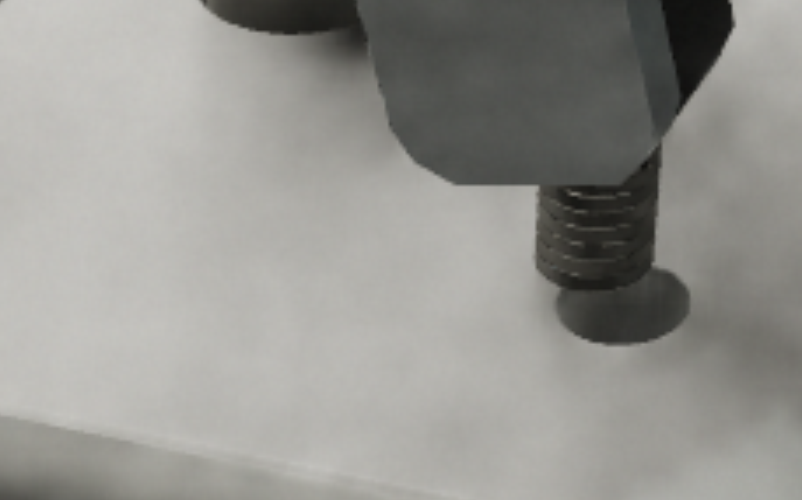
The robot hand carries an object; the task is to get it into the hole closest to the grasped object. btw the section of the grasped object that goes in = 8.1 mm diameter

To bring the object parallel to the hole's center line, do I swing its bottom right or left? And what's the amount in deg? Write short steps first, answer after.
Bottom at x=593, y=260
10 mm back along its center line: x=601, y=138
If it were straight, that would be at x=586, y=139
The difference has a component of 15.2 px right
At about 15.06 px/mm, that's 15.2 / 15.06 = 1.0 mm
Its top leans asin(1.0 / 10) = 6° that way, so its bottom points left
=> 6° right

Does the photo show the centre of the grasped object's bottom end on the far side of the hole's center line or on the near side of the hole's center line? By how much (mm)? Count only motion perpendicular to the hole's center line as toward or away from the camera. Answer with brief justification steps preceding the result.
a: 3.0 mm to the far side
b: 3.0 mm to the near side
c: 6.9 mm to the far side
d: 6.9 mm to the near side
Bottom at x=593, y=260, hole at x=623, y=302
Gap along the axis ≈ 1.4 mm
Pushed straight in, it lands at x=594, y=277
Its miss has a component of 26.7 px to the far side
Scale that way ≈ 8.93 px/mm
Offset = 26.7 / 8.93 = 3.0 mm
=> a

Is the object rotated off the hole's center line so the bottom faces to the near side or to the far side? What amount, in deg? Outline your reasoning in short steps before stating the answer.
If it were straight, the object would be seen about 53° from end-on
It's seen about 55° from end-on
Its top leans 55 - 53 = 2° to the far side, so its bottom points to the near side
=> 2° to the near side

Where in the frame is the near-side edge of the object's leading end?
x=595, y=296

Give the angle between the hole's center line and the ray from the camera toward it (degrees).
53

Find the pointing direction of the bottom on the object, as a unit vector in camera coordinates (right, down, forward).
[-0.06, 0.86, 0.50]

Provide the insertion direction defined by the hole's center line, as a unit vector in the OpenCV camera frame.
[0.03, 0.85, 0.52]
